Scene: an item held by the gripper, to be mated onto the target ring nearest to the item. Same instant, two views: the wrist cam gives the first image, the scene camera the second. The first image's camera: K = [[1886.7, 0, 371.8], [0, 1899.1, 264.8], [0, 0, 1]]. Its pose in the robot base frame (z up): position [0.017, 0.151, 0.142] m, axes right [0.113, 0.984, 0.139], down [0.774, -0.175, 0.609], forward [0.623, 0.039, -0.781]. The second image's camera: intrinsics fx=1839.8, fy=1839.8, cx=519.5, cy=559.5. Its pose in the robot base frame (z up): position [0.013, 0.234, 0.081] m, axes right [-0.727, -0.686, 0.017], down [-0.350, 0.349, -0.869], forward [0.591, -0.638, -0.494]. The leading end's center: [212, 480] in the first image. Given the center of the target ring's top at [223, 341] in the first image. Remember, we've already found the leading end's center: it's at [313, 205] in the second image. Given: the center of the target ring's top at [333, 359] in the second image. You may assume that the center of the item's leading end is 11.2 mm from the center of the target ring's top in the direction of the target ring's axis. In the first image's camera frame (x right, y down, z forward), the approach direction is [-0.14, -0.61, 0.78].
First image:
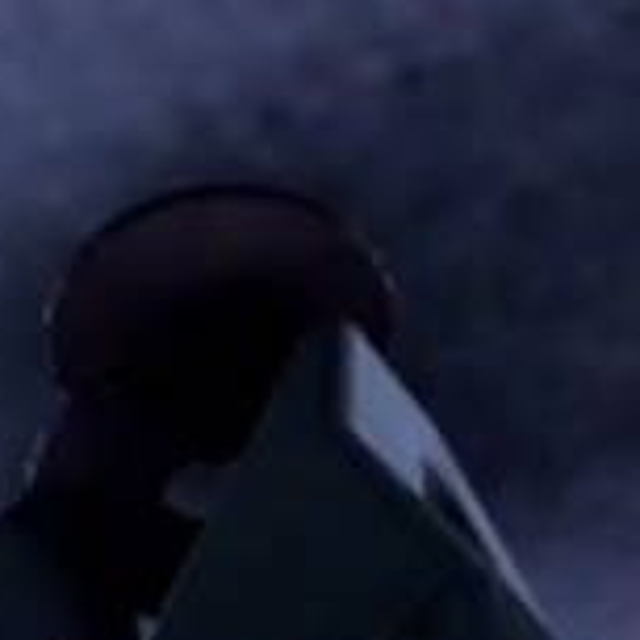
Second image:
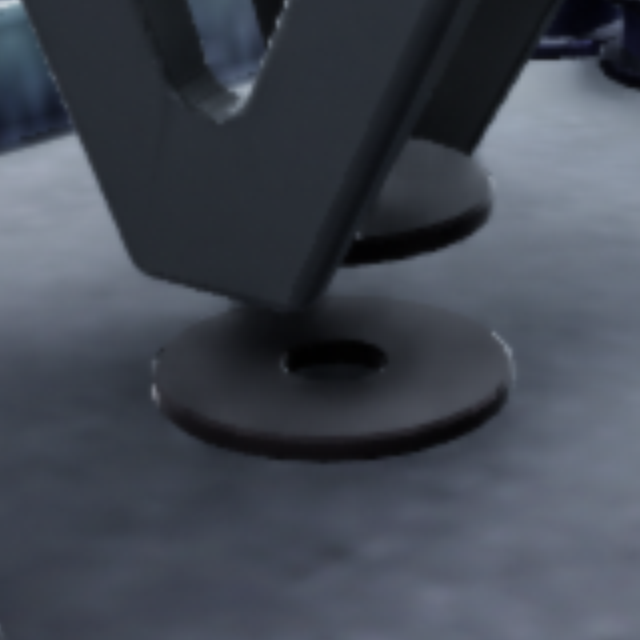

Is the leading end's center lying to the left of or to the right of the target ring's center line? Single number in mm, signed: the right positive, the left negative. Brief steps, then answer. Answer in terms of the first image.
Leading end at [212, 480], target ring at [223, 341]
Gap along the axis ≈ 11.2 mm
Pushed straight on, it lands at [202, 388]
Its miss has a component of 25.6 px to the left
Scale that way ≈ 11.88 px/mm
Offset = 25.6 / 11.88 = 2.2 mm
Final answer: -2.2
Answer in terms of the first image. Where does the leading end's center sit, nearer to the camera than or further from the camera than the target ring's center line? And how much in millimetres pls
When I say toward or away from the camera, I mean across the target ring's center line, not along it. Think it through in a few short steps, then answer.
The first image: leading end at [212, 480], target ring at [223, 341]
The second image: leading end at [313, 205], target ring at [333, 359]
Let g be the gap along the axis, d the offset away from the first image's camera, and s the offset to the right in the first image
s ≈ -2.2 mm
In the first image it looks 11.0 mm out along the axis: 0.64 g + 0.76 d + 0.01 s = 11.0
In the second image it looks 12.4 mm out along the axis: 0.92 g + 0.32 d - 0.23 s = 12.4
Solving: g = 11.1 mm, d = 5.1 mm
Final answer: Further, 5.1 mm
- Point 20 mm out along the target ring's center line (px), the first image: [244, 511]
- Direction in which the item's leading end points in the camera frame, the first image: [-0.13, -0.61, 0.78]
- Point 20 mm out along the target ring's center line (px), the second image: [324, 116]
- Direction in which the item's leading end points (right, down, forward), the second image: [-0.03, 0.87, 0.49]
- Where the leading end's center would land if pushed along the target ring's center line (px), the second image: [318, 334]
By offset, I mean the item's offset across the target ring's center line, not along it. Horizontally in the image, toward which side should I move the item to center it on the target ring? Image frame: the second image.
The right.
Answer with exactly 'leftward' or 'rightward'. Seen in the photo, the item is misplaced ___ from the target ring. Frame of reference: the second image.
leftward
